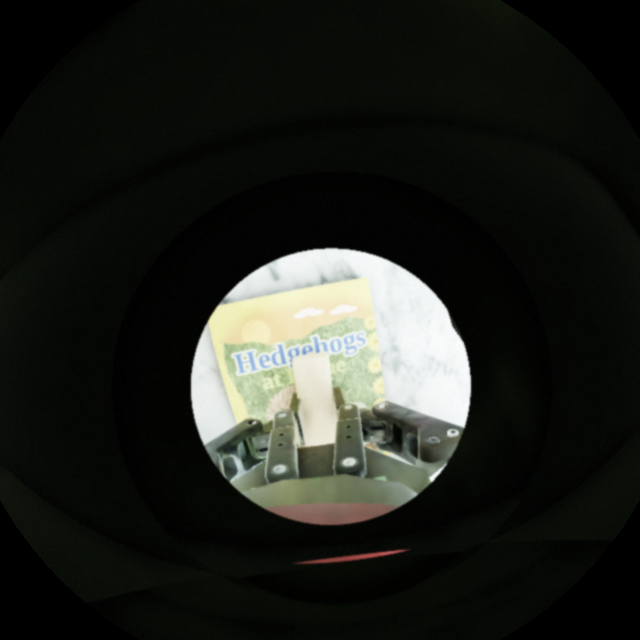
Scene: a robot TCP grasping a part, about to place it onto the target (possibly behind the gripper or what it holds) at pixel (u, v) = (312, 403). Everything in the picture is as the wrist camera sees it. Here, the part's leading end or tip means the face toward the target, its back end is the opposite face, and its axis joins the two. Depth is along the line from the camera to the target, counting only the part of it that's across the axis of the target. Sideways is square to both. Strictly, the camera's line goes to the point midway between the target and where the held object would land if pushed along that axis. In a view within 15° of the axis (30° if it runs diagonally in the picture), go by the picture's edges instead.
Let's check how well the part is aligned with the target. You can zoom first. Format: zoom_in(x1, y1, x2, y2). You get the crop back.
zoom_in(110, 190, 500, 580)
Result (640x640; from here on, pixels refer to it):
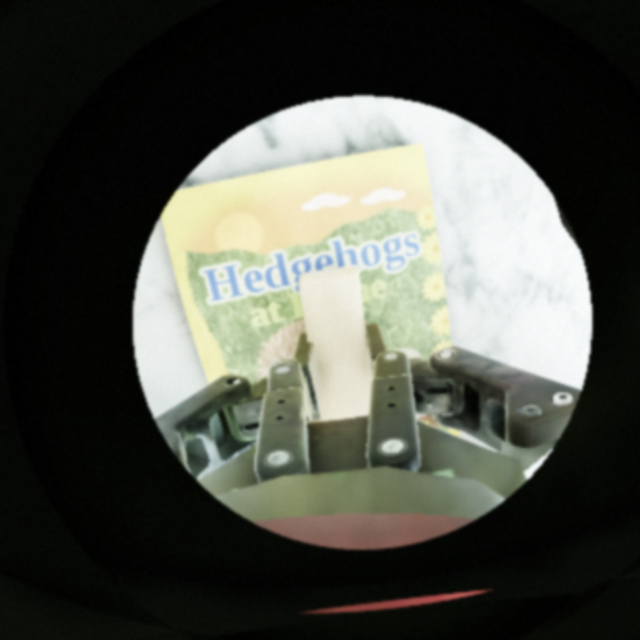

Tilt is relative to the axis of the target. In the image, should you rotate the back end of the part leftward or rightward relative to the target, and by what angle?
Rightward, 11°

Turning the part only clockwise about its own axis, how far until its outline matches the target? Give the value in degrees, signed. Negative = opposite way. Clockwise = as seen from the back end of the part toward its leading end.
-4

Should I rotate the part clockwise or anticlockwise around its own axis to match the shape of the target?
Anticlockwise

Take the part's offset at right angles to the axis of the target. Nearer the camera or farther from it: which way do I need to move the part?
Farther from it.
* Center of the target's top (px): (331, 350)
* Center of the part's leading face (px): (340, 346)
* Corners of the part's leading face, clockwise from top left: (301, 271), (357, 264), (375, 410), (325, 416)
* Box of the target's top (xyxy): [155, 142, 461, 505]
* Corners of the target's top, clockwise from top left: (155, 194), (423, 142), (461, 445), (256, 505)
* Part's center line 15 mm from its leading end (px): (340, 359)
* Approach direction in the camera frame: [-0.22, -0.08, 0.97]
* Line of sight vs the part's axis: 23°
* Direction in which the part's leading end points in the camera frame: [-0.01, -0.09, 1.00]
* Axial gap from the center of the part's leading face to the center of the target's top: 15.1 mm
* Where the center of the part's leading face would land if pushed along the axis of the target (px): (333, 334)
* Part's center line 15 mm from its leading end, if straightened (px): (347, 359)
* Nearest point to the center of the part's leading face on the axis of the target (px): (338, 362)
